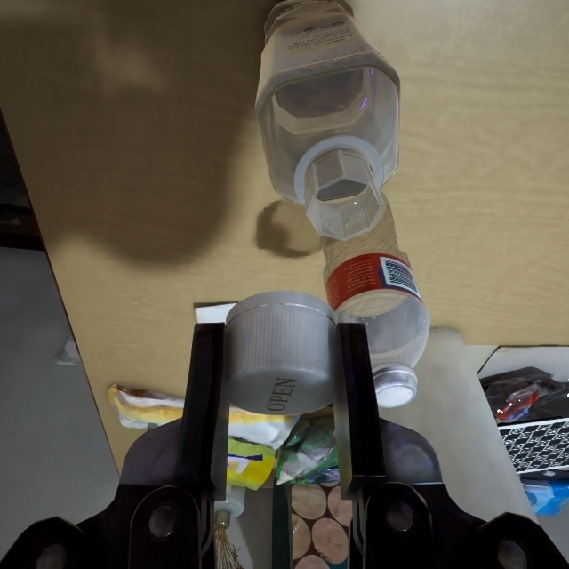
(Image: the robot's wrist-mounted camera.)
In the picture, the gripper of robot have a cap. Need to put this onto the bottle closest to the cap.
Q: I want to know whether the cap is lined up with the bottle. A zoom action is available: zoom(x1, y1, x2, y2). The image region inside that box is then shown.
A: zoom(90, 110, 440, 460)
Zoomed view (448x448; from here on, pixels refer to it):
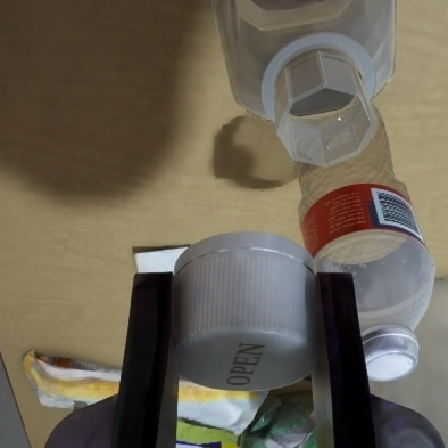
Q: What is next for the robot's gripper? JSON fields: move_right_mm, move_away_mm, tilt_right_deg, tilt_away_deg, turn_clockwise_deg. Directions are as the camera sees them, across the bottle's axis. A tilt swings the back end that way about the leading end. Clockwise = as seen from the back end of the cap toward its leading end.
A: {"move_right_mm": 22.6, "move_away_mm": -9.2, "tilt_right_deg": 1, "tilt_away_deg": -9, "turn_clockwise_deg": 0}
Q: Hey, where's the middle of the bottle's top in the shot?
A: (326, 127)
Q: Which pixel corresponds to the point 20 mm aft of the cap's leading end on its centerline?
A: (244, 360)
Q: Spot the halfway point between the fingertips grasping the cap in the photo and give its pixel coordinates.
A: (244, 294)
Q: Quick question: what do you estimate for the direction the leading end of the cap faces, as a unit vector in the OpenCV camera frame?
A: [0.00, -0.79, 0.61]
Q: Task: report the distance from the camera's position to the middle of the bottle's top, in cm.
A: 14.0 cm
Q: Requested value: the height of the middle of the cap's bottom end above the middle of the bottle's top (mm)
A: 39.4 mm
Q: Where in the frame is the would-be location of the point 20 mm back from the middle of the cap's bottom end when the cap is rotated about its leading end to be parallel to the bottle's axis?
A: (245, 351)
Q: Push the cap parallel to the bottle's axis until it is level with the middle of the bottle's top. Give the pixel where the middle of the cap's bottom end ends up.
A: (244, 165)
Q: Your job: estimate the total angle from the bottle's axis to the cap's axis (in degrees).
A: 9°
